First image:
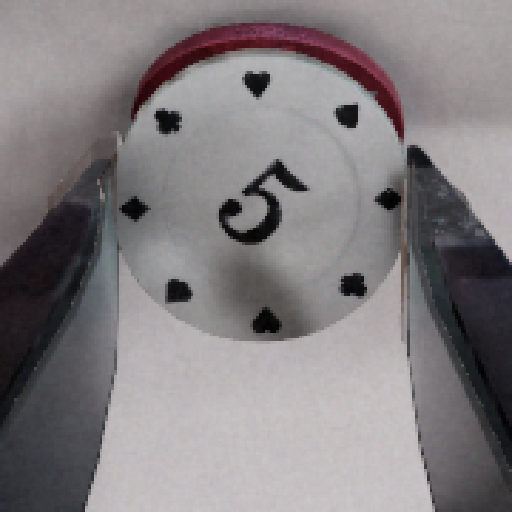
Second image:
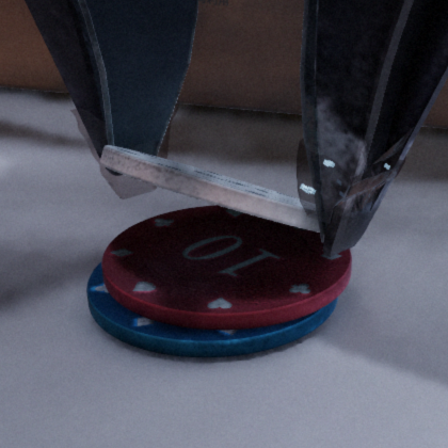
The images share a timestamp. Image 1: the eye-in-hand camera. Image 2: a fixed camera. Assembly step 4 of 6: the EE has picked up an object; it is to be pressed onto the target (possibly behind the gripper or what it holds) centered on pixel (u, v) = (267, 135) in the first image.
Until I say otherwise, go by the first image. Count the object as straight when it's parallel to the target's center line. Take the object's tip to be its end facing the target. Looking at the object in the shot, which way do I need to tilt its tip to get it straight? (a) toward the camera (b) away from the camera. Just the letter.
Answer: a
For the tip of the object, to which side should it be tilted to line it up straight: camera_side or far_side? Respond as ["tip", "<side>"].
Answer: ["tip", "camera_side"]
